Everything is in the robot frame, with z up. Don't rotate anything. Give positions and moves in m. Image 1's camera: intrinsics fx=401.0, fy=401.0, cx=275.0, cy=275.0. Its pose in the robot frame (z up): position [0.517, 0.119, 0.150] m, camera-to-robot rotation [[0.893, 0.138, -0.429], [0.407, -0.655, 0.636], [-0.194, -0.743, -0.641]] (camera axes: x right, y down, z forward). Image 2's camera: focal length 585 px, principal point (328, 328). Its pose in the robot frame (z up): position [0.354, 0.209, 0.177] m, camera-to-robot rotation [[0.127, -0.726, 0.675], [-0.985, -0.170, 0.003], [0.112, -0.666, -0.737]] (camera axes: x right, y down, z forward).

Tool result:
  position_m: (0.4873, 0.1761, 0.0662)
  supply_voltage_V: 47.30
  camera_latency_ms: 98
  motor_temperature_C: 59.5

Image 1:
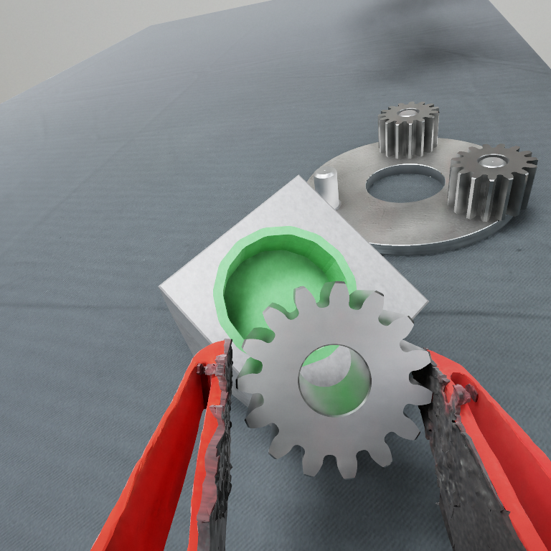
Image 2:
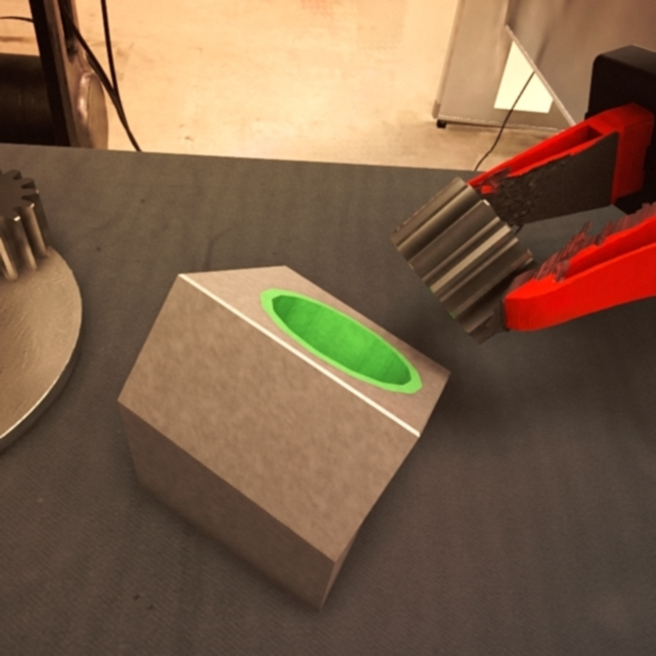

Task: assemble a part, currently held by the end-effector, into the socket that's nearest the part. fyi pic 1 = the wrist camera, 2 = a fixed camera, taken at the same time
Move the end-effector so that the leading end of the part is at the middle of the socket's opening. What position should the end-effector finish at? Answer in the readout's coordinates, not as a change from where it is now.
(0.4649, 0.2011, 0.0633)
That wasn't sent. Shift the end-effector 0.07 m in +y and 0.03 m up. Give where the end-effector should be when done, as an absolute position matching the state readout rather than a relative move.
(0.4873, 0.2461, 0.0962)
